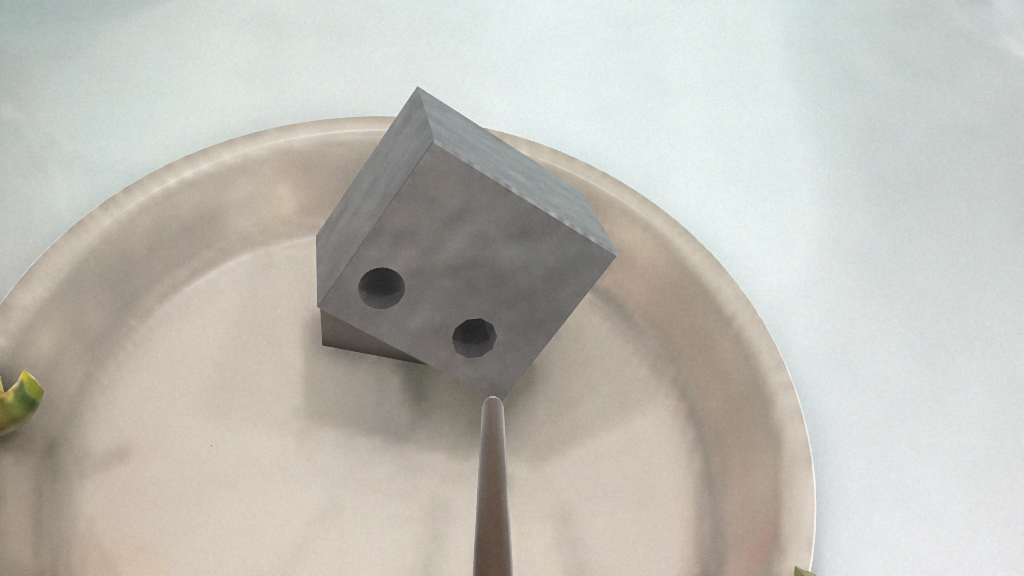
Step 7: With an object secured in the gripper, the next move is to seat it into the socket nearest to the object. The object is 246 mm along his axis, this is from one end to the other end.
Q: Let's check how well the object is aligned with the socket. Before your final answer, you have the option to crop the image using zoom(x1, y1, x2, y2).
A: zoom(300, 250, 590, 540)
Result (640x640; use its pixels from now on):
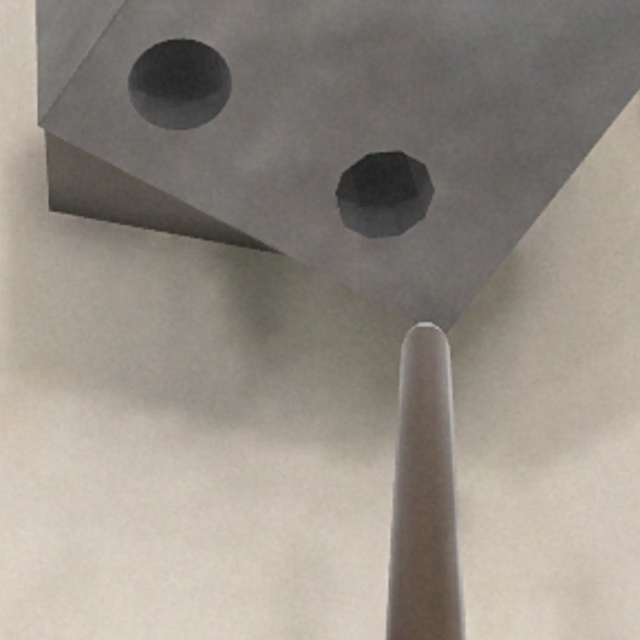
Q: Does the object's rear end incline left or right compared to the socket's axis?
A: Left
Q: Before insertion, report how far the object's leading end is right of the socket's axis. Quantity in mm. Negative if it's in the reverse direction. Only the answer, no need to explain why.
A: 0.1
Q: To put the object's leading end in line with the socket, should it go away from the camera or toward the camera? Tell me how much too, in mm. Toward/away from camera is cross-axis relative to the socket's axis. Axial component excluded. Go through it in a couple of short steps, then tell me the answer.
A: Leading end at (425, 339), socket at (384, 195)
Gap along the axis ≈ 22.3 mm
Pushed straight in, it lands at (389, 210)
Its miss has a component of 16.0 px away from the camera
Scale that way ≈ 8.92 px/mm
Offset = 16.0 / 8.92 = 1.8 mm
So: Toward, 1.8 mm
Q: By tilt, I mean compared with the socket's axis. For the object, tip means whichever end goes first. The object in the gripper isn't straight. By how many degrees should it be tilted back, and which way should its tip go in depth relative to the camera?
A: 13°, tip toward the camera
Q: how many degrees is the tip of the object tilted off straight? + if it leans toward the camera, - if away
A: -13°
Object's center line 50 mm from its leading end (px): (425, 628)
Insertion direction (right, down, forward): [-0.17, -0.46, 0.87]
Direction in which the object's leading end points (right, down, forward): [-0.02, -0.28, 0.96]
